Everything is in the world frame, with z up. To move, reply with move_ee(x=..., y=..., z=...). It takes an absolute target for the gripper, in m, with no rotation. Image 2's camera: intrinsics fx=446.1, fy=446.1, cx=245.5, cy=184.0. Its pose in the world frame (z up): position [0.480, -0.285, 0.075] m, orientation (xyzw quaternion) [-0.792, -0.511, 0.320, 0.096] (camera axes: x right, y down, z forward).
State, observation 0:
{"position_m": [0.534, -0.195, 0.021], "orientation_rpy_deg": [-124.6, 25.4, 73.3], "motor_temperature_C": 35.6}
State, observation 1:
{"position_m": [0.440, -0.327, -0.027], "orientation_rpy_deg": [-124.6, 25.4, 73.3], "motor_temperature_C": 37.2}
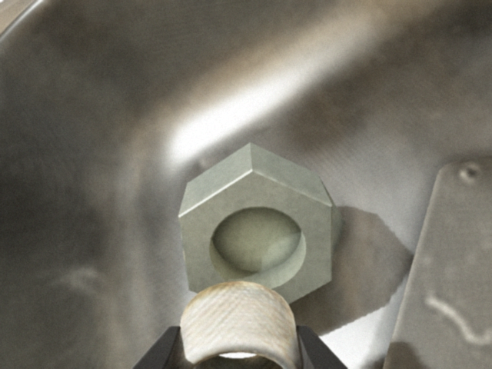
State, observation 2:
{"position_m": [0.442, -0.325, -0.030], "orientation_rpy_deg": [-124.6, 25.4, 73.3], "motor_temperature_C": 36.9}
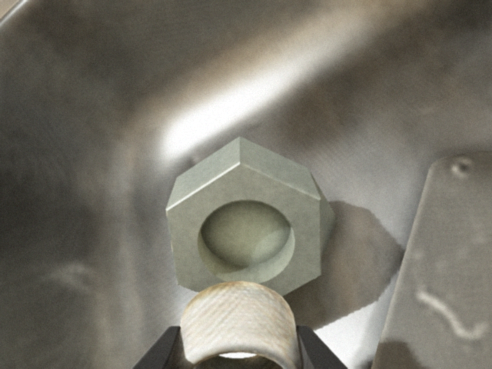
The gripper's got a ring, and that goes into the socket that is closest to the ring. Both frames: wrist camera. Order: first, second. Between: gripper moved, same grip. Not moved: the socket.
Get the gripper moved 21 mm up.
move_ee(x=0.442, y=-0.325, z=-0.009)
